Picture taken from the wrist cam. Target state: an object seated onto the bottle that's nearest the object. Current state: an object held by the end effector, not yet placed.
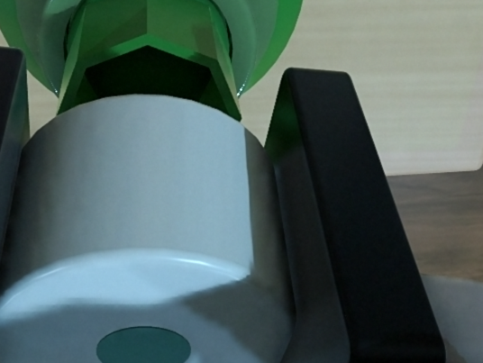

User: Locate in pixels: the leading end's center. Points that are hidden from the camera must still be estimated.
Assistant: (146, 190)

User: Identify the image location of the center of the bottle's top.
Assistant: (149, 119)

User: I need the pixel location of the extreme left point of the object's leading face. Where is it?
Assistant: (14, 189)

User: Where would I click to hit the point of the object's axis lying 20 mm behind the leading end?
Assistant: (143, 345)

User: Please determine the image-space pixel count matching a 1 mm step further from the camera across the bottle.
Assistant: 6.3

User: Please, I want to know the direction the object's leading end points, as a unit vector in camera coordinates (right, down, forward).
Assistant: [-0.05, -0.74, 0.67]

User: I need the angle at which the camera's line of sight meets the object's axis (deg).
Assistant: 48 deg

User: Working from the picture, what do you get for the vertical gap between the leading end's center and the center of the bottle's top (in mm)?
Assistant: 15 mm

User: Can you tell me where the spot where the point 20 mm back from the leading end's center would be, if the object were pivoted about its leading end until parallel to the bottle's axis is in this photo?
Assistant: (146, 325)

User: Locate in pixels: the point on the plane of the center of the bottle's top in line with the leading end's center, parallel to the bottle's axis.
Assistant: (146, 119)

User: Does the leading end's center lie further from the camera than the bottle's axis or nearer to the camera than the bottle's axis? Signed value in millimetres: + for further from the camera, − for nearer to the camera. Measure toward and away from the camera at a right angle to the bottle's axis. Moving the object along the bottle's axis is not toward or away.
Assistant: 0

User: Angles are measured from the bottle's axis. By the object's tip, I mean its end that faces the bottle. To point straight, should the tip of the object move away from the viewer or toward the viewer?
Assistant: away

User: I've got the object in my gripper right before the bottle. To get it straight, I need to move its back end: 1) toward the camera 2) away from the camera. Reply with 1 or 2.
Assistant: 1
